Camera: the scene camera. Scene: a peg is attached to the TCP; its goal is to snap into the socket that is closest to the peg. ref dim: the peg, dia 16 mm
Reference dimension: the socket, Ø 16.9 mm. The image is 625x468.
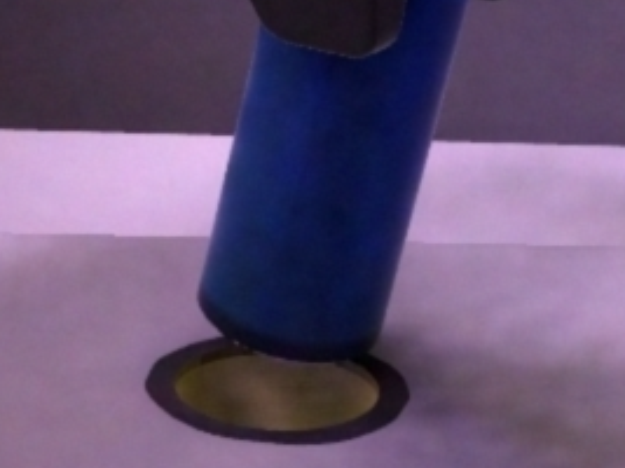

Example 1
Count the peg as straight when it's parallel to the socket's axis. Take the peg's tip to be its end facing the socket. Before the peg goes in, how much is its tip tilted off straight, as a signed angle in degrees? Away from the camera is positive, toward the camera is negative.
+7°
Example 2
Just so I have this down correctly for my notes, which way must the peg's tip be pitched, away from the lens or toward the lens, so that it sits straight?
Toward
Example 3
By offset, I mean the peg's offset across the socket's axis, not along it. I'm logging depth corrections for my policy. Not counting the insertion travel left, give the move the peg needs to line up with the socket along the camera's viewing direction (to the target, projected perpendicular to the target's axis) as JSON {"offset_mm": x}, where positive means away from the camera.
{"offset_mm": -8.1}
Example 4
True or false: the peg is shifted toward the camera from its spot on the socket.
False
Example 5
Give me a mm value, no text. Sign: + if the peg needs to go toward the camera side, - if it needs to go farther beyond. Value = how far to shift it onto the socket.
8.1
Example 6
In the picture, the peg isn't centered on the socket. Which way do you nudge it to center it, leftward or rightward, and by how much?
Leftward, 0.6 mm
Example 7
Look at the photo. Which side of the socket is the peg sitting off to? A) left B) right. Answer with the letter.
B
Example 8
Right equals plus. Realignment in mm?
-0.6 mm
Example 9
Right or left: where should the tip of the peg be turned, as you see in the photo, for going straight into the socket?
right
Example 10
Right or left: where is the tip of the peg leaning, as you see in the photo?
left
